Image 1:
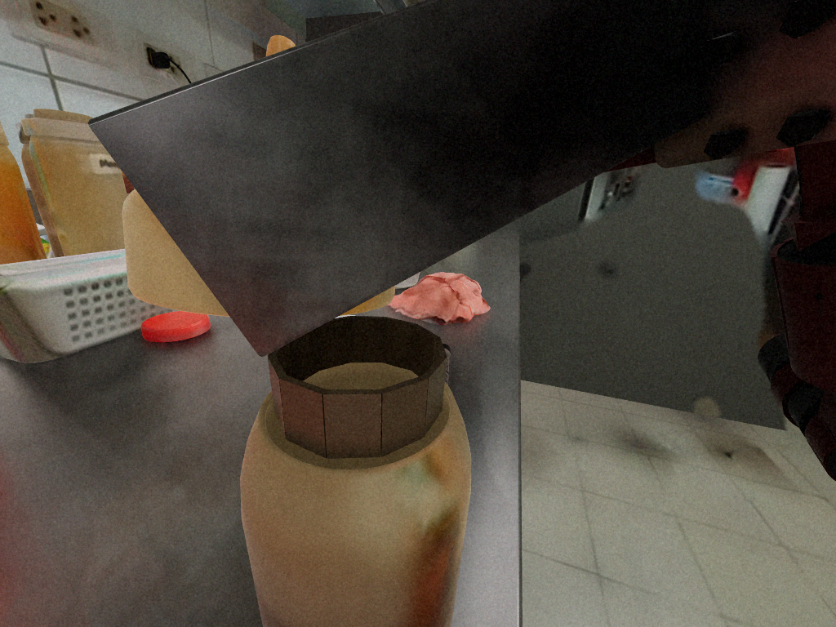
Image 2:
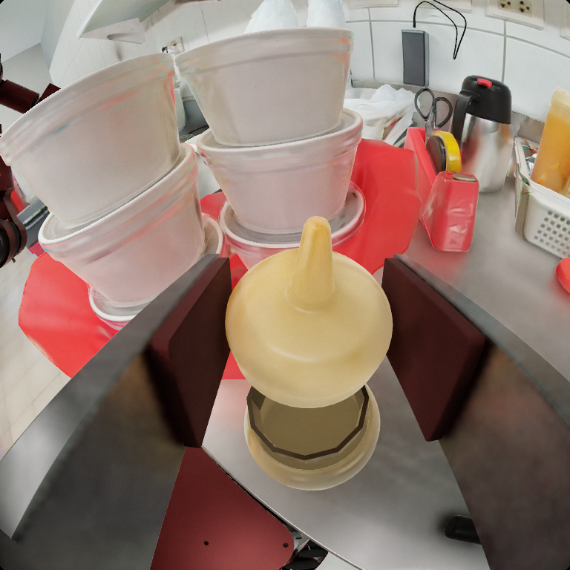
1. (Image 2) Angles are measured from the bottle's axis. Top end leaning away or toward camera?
toward

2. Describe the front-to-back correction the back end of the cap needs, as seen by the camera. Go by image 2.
Leaning away from the camera

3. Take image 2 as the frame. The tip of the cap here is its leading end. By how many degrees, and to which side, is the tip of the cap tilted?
6° to the left

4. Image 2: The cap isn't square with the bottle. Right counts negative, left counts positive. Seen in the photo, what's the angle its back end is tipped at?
-6°

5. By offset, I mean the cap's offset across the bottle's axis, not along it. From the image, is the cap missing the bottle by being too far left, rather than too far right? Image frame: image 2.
No

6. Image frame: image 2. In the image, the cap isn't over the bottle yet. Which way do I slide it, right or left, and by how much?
Left, 3.4 mm

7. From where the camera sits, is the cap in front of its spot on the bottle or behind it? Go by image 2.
behind

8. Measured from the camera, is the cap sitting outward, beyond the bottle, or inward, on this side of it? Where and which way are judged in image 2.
Outward

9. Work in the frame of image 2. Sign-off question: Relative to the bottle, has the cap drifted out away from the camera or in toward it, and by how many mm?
Out away from the camera, 14.5 mm
